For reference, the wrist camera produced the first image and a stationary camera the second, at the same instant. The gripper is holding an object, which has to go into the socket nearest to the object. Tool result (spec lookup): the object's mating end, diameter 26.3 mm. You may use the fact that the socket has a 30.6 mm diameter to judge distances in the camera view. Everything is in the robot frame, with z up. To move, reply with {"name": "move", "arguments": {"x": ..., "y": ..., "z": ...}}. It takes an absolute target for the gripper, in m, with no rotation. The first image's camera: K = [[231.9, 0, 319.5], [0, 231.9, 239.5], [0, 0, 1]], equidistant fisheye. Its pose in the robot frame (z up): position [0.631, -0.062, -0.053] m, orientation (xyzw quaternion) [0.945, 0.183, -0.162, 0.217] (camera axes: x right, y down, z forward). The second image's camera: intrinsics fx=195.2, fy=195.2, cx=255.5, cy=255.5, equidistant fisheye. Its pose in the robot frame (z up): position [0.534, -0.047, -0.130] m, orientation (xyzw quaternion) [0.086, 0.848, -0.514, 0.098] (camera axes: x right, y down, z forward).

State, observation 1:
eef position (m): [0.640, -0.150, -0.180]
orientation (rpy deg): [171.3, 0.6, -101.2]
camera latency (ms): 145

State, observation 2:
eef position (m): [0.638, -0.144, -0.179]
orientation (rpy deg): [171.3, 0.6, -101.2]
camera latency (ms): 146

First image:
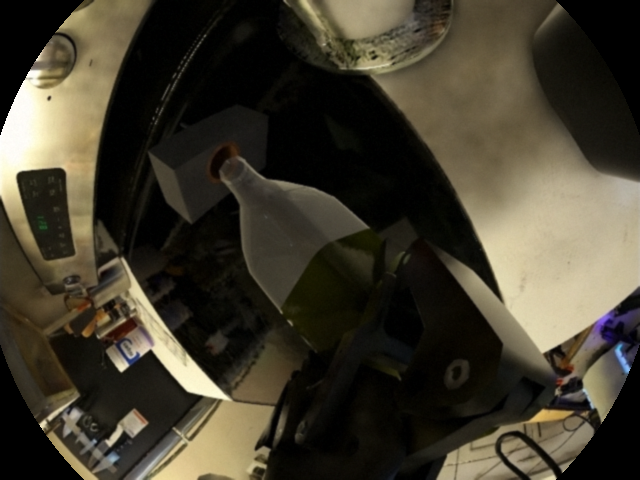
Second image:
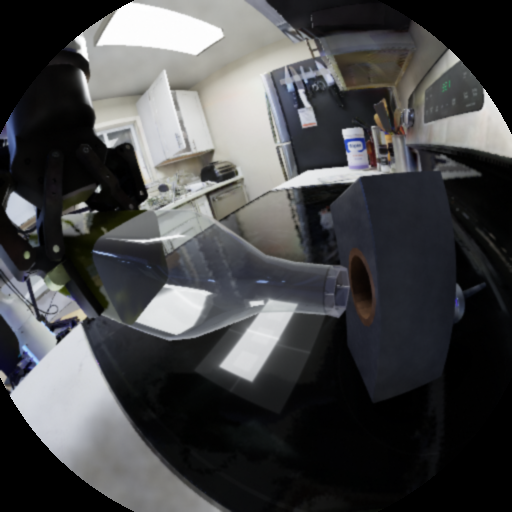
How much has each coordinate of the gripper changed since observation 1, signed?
[-0.002, 0.006, 0.001]
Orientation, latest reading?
[171.3, 0.6, -101.2]
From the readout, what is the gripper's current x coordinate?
0.638 m
